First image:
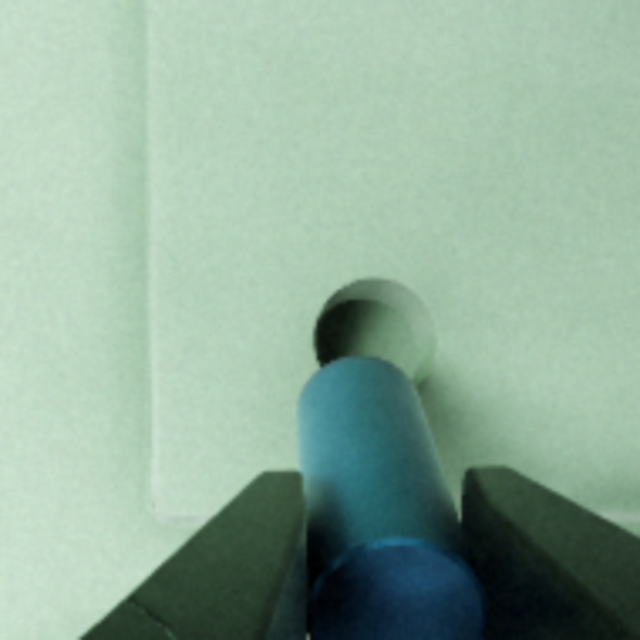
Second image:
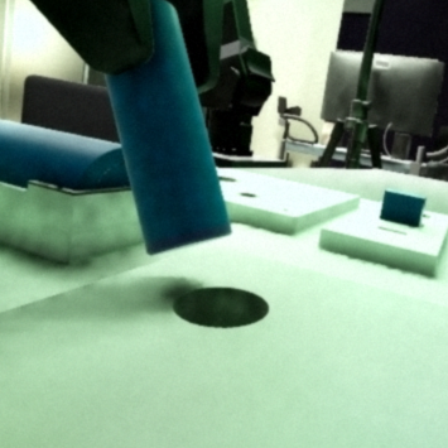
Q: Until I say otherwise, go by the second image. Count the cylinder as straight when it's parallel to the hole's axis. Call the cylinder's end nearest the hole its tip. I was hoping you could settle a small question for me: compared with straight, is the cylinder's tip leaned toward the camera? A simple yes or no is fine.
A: Yes
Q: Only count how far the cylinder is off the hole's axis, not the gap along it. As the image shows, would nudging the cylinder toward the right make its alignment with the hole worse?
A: No
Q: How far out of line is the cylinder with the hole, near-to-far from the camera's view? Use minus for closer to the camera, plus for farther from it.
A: +9 mm
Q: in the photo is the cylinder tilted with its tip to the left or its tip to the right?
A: right
